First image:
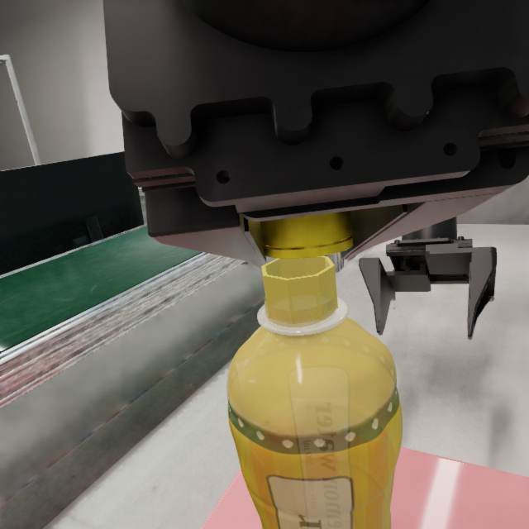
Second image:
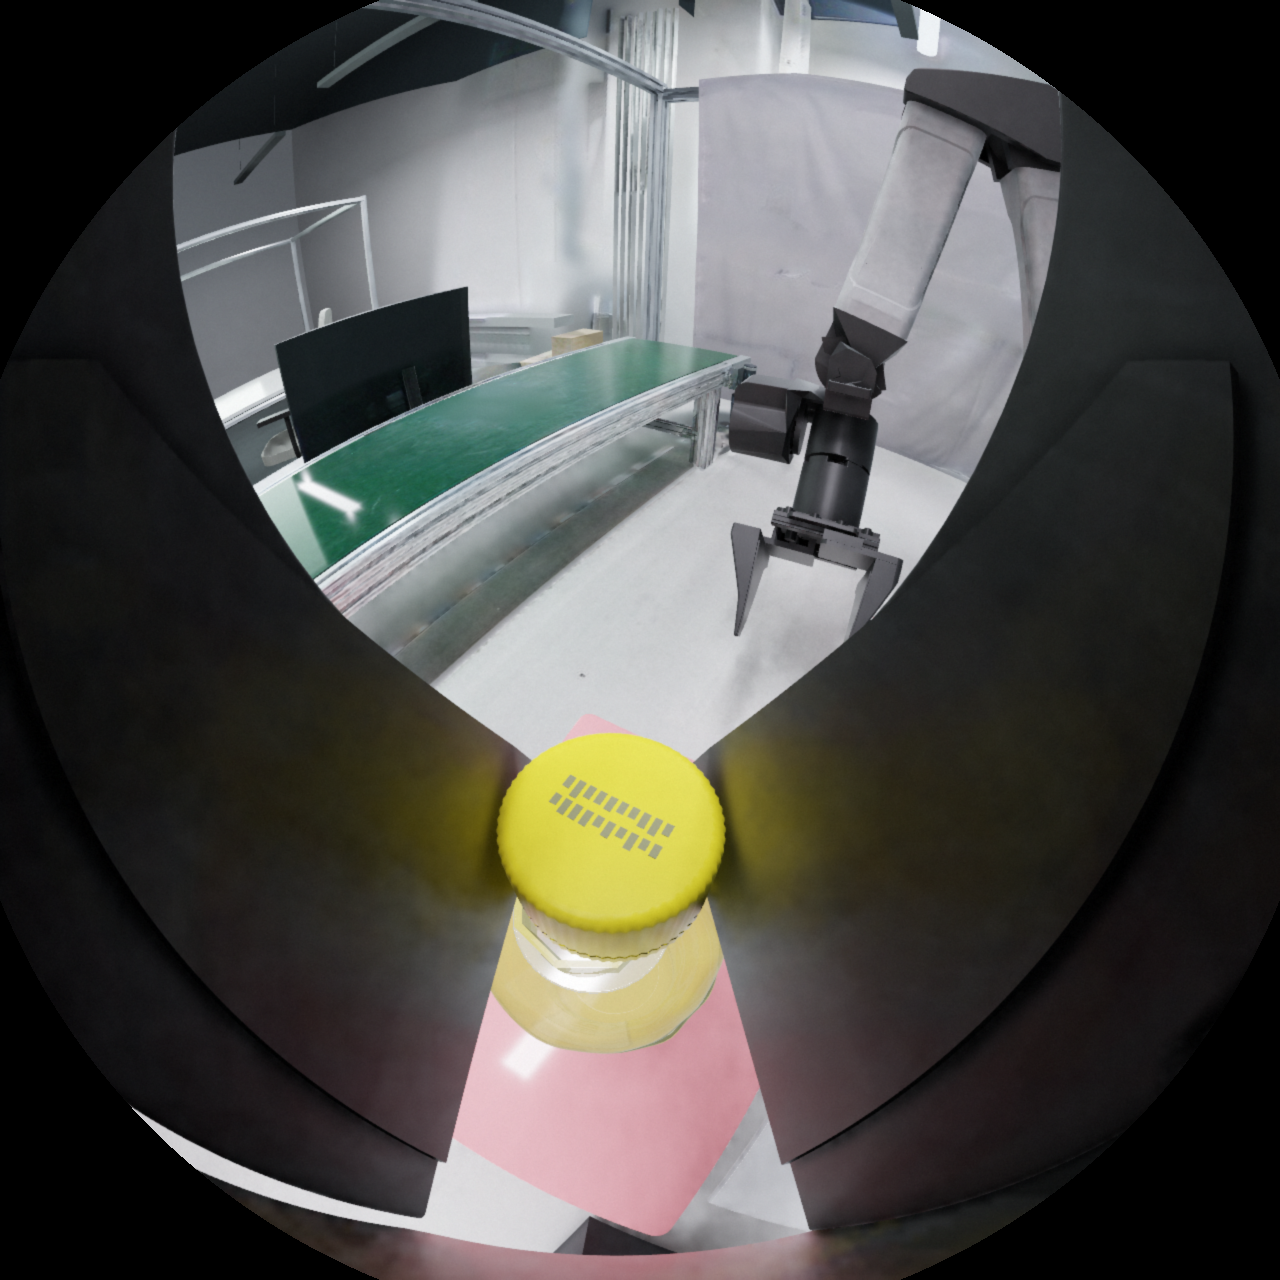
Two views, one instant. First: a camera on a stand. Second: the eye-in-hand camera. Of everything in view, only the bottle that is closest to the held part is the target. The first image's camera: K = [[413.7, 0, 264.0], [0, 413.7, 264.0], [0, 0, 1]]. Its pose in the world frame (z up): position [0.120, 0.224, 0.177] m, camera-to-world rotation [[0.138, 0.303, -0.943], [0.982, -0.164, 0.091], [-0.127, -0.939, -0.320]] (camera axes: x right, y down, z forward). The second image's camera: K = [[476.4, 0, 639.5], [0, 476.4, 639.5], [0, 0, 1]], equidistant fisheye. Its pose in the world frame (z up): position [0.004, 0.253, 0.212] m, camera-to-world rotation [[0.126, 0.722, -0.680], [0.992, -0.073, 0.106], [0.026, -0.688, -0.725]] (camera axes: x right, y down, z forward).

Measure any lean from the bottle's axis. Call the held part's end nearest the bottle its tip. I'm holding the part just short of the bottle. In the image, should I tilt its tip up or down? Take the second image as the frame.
Up
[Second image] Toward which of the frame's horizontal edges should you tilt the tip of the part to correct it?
Toward the top edge
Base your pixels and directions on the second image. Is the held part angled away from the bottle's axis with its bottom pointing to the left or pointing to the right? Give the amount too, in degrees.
1° left
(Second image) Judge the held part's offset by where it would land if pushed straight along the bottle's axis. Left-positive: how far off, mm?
-5 mm
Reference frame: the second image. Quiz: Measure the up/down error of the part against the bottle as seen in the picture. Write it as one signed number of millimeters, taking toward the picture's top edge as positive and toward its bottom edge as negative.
+4 mm
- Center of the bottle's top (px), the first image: [296, 265]
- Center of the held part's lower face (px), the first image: [307, 248]
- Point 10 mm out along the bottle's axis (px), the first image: [293, 238]
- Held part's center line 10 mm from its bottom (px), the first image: [305, 220]
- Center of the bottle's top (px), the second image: [584, 899]
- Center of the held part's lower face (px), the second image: [612, 871]
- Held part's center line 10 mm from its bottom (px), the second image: [611, 847]
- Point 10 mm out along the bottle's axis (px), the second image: [579, 886]
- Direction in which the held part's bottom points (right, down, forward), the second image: [-0.04, 0.76, 0.65]
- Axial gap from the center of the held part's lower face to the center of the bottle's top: 5 mm
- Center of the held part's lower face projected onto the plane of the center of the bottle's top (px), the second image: [613, 878]
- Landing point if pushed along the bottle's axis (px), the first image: [308, 260]
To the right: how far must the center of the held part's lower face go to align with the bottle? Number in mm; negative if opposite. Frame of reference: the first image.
-4
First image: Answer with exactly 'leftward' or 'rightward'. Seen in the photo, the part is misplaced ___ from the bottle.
rightward
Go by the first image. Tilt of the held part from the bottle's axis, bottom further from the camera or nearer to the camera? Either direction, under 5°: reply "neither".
Nearer
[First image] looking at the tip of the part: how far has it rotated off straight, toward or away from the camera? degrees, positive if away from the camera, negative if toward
-6°
